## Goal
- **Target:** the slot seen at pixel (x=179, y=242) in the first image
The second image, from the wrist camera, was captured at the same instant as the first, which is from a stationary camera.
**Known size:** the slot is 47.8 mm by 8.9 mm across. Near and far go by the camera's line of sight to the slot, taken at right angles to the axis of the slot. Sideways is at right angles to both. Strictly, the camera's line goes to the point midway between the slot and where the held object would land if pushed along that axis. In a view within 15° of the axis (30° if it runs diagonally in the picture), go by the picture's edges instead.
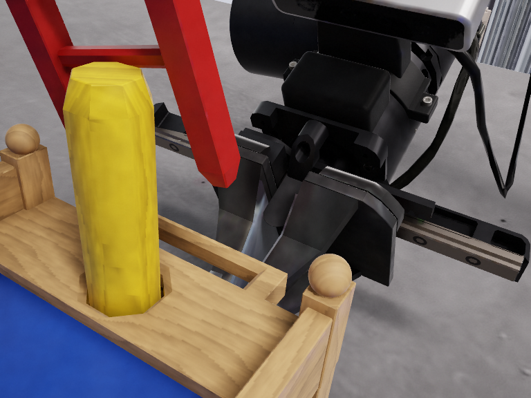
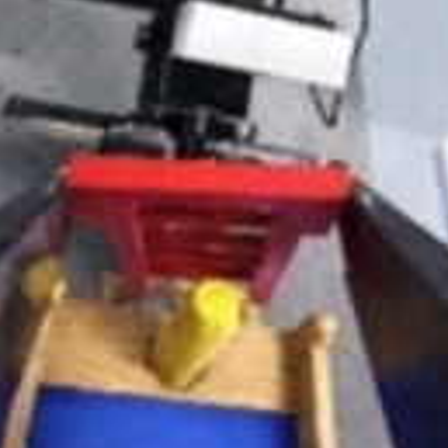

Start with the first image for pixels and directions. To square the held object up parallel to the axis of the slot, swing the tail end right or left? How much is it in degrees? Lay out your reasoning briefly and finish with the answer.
Leading end at (158, 172)
30 mm back along its center line: (113, 51)
If it were straight, that would be at (154, 48)
The difference has a component of 40.8 px left
At about 4.96 px/mm, that's 40.8 / 4.96 = 8.2 mm
Its tail end leans asin(8.2 / 30) = 16° that way, so its leading end points right
Answer: right, 16°

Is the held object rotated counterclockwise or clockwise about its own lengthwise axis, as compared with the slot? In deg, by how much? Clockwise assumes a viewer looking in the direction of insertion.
counterclockwise, 2°

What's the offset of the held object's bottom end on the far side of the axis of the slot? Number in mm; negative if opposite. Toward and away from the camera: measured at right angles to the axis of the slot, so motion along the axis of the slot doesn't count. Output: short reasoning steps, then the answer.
The first image: leading end at (158, 172), slot at (179, 242)
The second image: leading end at (198, 295), slot at (181, 301)
Let g be the gap along the axis, d the offset away from the first image's camera, and s the offset to the right in the first image
s ≈ -4.9 mm
In the first image it looks 16.7 mm out along the axis: 0.79 g + 0.61 d + 0.01 s = 16.7
In the second image it looks 4.1 mm across the axis (right is positive): -0.92 d + 0.4 s = 4.1
Solving: g = 26.3 mm, d = -6.6 mm
Answer: -6.6
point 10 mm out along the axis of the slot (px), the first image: (179, 212)
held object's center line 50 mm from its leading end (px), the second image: (202, 251)
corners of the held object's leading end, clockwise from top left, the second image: (134, 285), (263, 291), (263, 305), (133, 299)
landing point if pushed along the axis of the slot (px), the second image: (181, 323)
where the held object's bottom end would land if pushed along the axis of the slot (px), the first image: (161, 258)

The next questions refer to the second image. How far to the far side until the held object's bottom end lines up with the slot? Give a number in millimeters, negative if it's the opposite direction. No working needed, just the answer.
+7.1

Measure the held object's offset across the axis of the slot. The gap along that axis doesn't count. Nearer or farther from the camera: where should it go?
farther
